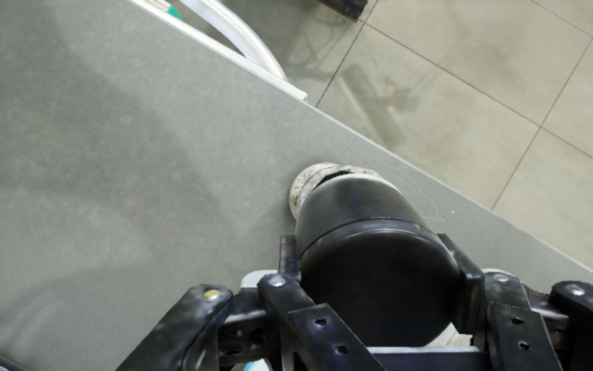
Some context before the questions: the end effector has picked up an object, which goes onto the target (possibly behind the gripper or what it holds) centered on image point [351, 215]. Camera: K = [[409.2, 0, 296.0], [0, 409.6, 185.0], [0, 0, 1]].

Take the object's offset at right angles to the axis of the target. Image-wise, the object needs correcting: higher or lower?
Higher
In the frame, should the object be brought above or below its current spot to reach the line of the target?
Above
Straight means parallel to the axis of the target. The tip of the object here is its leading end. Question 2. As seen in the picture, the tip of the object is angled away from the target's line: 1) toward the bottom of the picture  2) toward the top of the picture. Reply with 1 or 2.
2
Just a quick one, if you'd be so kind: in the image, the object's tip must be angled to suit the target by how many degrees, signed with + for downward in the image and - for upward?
+25.5°
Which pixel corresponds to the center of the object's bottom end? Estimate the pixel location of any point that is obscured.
(352, 223)
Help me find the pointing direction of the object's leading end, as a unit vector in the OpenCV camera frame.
[-0.02, -0.45, 0.89]
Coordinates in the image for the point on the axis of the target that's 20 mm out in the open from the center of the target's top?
(357, 220)
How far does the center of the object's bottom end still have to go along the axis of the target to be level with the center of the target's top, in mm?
Unclear when looking along the axis: about 5 to 26 mm. A side view would settle it.
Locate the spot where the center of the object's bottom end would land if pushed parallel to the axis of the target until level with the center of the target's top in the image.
(347, 219)
